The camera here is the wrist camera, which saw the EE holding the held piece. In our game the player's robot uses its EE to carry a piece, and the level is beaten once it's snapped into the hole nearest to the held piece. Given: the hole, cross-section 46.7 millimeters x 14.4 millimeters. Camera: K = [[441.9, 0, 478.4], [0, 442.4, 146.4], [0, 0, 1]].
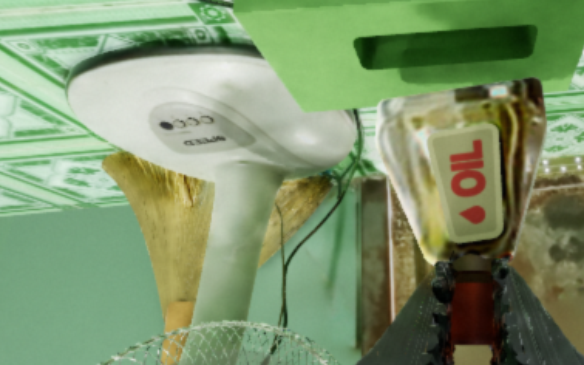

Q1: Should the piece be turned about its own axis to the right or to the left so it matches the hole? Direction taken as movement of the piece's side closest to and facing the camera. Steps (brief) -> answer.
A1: Across its leading end, its midline runs from [382, 107] to [540, 83]
Matched to the hole, that would run from [379, 101] to [539, 90]
So it's rolled about 9° to the left
Answer: Right
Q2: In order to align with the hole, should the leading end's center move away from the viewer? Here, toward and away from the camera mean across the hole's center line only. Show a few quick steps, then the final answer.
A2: Leading end at [460, 95], hole at [447, 48]
Gap along the axis ≈ 11.2 mm
Pushed straight in, it lands at [456, 60]
Its miss has a component of 12.7 px away from the viewer
Scale that way ≈ 2.25 px/mm
Offset = 12.7 / 2.25 = 5.6 mm
Answer: No
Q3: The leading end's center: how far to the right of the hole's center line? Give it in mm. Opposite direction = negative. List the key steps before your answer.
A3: Leading end at [460, 95], hole at [447, 48]
Gap along the axis ≈ 11.2 mm
Pushed straight in, it lands at [456, 60]
Its miss has a component of 7.8 px to the right
Scale that way ≈ 3.75 px/mm
Offset = 7.8 / 3.75 = 2.1 mm
Answer: 2.1
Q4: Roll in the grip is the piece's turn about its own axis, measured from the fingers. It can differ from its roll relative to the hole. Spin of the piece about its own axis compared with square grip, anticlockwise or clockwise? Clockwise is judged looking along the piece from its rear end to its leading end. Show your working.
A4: Across its leading end, its midline runs from [382, 107] to [540, 83]
Square in the fingers, that would run from [379, 100] to [539, 90]
So it's rolled about 9° anticlockwise
Answer: Anticlockwise
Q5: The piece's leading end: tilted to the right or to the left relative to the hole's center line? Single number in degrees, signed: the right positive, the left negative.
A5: 1
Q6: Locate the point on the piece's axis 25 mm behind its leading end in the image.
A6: [467, 185]
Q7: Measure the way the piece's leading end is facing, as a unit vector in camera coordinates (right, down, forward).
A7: [-0.09, -0.91, 0.41]
